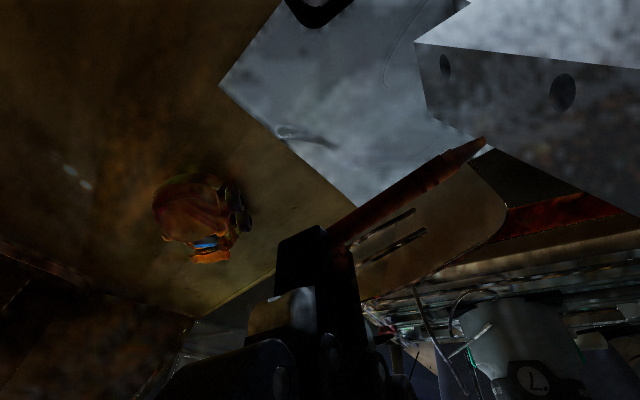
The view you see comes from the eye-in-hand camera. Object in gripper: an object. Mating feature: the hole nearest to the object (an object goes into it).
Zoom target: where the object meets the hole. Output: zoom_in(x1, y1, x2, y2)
zoom_in(370, 20, 620, 270)
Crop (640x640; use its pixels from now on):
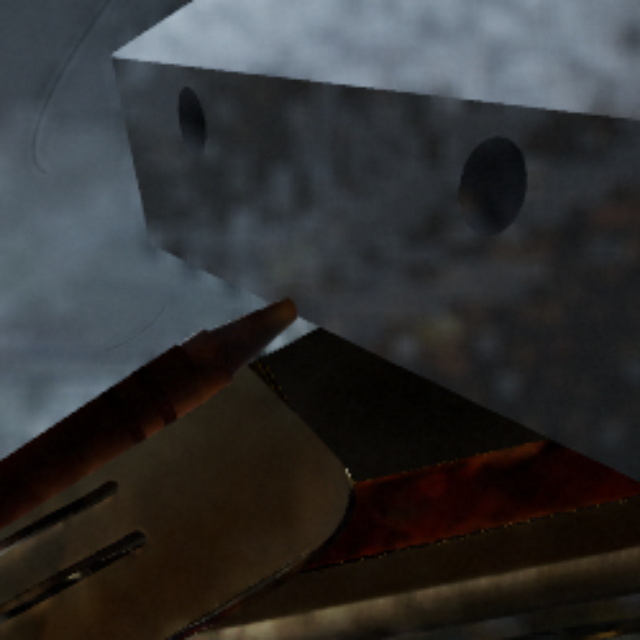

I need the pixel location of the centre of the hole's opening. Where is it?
[491, 188]

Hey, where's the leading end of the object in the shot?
[293, 307]

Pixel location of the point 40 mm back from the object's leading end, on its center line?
[36, 473]

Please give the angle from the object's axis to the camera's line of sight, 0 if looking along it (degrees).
71°

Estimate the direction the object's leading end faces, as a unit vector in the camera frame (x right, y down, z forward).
[0.79, -0.56, -0.26]

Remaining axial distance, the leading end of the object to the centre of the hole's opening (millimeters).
28.6 mm

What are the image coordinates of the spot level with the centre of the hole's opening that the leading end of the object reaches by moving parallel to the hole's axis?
[493, 186]

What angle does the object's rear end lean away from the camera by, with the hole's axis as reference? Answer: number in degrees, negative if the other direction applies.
11

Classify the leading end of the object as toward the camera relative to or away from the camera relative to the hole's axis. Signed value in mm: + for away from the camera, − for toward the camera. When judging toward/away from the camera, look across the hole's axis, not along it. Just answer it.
-0.4
